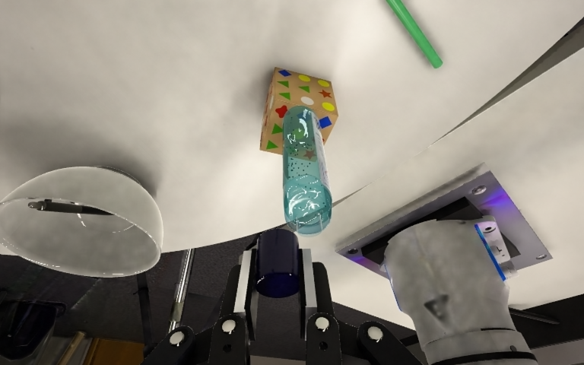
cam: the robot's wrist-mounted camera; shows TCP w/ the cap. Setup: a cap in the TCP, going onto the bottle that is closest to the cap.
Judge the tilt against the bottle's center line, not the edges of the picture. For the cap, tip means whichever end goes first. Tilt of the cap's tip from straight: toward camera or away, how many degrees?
Away, 6°
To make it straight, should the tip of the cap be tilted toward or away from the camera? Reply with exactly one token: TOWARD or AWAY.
TOWARD
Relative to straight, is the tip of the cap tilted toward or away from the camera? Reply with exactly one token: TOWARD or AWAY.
AWAY
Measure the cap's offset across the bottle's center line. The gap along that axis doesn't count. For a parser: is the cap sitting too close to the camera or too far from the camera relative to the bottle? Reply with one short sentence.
It is too close to the camera.
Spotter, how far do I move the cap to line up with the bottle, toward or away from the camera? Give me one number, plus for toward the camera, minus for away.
-9.3 mm
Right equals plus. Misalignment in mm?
-18.0 mm
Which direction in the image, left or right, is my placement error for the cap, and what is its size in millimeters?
Left, 18.0 mm
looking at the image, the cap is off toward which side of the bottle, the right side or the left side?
the left side
